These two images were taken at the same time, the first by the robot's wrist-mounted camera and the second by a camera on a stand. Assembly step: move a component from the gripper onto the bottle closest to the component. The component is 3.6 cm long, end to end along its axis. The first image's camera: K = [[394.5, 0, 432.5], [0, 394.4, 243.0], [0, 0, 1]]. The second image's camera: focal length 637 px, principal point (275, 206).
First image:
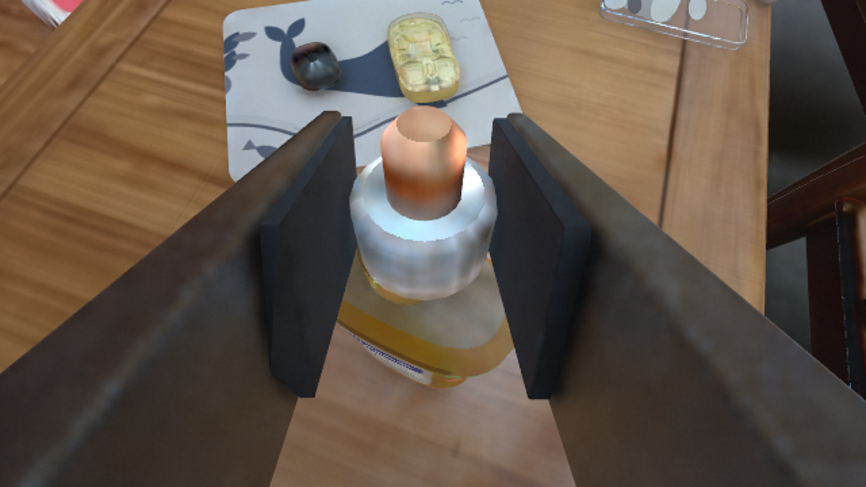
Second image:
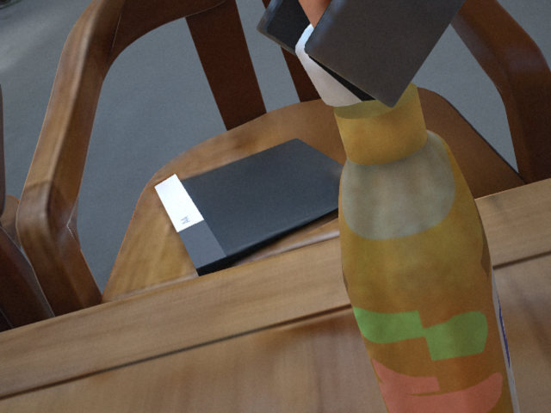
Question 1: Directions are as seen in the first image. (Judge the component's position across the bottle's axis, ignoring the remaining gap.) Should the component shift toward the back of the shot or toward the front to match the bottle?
Toward the back
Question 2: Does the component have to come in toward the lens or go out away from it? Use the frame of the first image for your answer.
out
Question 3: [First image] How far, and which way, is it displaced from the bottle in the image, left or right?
5.0 mm right
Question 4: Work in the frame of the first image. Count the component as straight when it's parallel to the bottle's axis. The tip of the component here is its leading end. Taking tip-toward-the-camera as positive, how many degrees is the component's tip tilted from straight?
12 degrees
